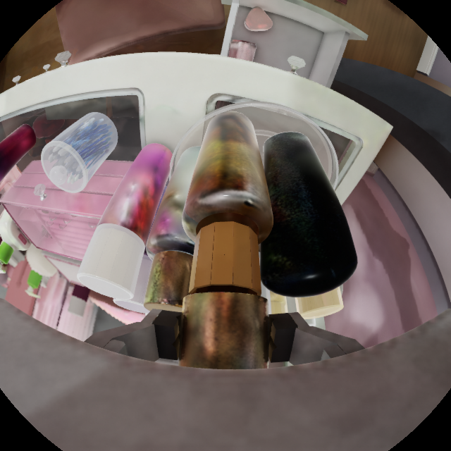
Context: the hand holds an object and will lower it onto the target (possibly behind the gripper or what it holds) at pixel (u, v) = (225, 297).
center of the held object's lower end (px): [225, 302]
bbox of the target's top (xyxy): [189, 284, 261, 306]
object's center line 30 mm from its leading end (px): [223, 364]
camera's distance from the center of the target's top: 9.2 cm
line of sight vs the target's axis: 72°
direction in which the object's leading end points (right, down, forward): [0.03, -0.82, 0.57]
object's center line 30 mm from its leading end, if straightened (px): [224, 365]
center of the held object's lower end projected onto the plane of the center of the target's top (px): [225, 298]

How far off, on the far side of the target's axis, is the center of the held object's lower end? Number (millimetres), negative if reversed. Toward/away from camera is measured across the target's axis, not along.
+1.5

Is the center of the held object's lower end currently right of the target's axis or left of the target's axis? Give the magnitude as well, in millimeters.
right, 0.2 mm

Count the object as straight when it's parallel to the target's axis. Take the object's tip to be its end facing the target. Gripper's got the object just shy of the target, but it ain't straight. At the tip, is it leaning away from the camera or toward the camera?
Toward
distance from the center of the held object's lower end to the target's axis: 1.5 mm
